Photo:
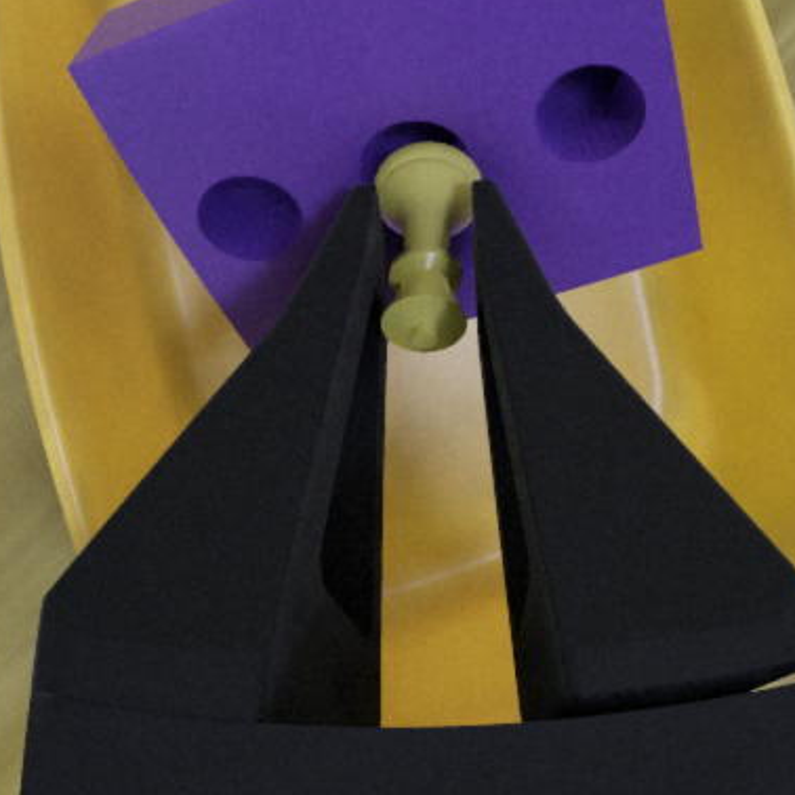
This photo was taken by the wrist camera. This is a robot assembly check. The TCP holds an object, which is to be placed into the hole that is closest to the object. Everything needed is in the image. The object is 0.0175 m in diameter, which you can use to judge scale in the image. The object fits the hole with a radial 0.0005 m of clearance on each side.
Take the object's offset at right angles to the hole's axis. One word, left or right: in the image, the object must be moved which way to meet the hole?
left
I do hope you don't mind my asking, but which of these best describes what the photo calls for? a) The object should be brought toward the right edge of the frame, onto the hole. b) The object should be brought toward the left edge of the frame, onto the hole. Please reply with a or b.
b
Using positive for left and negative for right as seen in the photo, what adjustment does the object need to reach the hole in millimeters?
+2.0 mm
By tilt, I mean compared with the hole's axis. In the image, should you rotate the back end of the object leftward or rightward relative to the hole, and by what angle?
Rightward, 3°
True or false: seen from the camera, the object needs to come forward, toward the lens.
True
